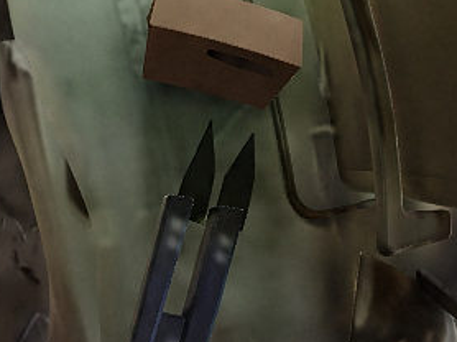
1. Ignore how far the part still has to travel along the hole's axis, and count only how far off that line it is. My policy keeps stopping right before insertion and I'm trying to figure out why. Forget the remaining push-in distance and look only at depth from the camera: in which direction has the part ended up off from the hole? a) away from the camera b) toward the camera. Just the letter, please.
b

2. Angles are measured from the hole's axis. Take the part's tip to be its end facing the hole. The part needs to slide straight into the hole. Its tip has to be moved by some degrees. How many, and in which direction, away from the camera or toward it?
6 degrees, away from the camera.

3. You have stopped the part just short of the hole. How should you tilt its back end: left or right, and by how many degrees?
Right, 4°

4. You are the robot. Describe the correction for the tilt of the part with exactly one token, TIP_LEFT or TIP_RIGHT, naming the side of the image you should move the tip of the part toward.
TIP_LEFT
